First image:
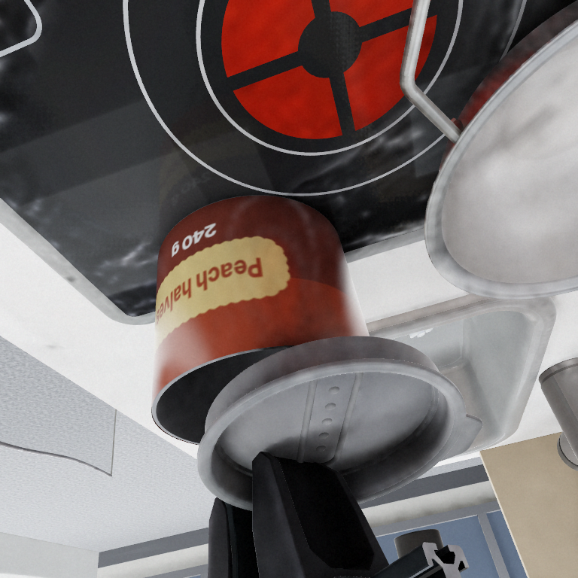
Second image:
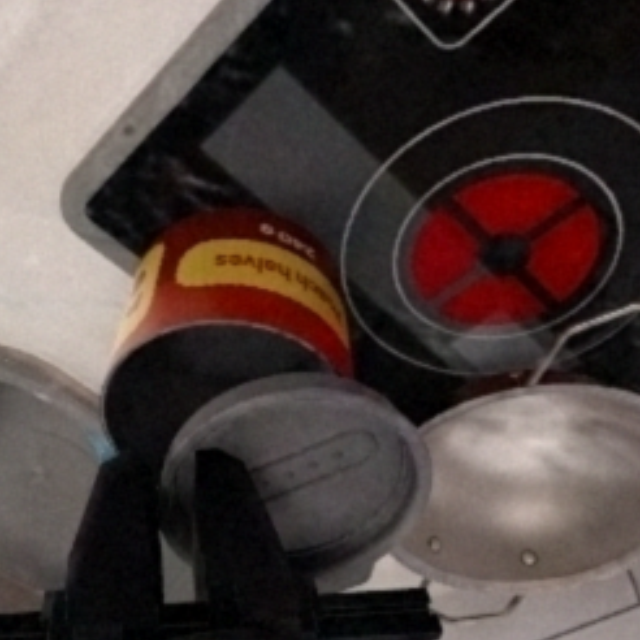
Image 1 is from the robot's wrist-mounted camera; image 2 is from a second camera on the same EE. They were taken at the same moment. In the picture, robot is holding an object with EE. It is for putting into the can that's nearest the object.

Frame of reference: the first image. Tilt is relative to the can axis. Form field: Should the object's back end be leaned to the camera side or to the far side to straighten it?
The back end should be leaned 10.7° to the far side.

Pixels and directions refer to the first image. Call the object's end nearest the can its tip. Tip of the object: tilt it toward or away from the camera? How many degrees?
Toward, 10.7°

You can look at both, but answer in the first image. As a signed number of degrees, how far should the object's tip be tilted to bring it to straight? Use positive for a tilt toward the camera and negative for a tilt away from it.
+10.7°

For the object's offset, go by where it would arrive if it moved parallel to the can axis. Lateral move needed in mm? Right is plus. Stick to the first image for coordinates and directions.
-14.4 mm

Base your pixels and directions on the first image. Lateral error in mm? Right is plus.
14.4 mm

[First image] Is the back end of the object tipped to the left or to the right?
right

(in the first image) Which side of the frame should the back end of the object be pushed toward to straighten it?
Left

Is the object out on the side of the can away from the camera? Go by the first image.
No

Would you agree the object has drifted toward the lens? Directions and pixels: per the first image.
Yes
